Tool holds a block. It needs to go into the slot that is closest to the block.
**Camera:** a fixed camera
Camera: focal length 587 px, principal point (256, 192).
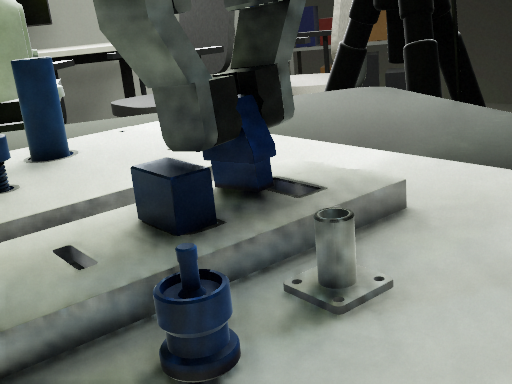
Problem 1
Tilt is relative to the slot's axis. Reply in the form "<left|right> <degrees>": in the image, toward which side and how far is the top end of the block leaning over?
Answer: left 3.1
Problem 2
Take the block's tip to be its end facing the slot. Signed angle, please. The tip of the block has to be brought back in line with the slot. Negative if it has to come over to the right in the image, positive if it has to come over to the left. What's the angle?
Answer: 3.1°
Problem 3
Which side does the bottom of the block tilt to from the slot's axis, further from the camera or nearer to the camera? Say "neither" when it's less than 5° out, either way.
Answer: neither
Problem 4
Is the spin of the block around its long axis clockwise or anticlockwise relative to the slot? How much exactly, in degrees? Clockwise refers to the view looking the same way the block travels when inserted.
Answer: Anticlockwise, 8.6°
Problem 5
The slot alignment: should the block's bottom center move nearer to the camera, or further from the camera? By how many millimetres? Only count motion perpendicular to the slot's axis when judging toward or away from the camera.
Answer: 0 mm
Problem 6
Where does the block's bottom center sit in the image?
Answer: (243, 186)
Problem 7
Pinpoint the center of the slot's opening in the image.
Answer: (286, 186)
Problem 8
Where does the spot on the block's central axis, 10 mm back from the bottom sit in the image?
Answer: (238, 153)
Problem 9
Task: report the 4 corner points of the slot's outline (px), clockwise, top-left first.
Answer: (253, 184), (275, 177), (322, 188), (299, 196)
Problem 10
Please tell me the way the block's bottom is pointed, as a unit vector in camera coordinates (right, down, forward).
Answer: [0.15, 0.95, 0.27]
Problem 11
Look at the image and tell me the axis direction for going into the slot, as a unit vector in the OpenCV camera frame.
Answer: [0.09, 0.95, 0.29]
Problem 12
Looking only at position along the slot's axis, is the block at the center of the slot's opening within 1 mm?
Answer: Yes
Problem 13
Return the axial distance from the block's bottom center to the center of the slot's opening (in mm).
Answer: 1 mm
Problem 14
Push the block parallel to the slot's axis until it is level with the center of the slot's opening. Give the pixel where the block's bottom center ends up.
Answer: (244, 189)
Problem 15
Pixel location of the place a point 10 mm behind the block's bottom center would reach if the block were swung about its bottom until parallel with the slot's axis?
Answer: (240, 153)
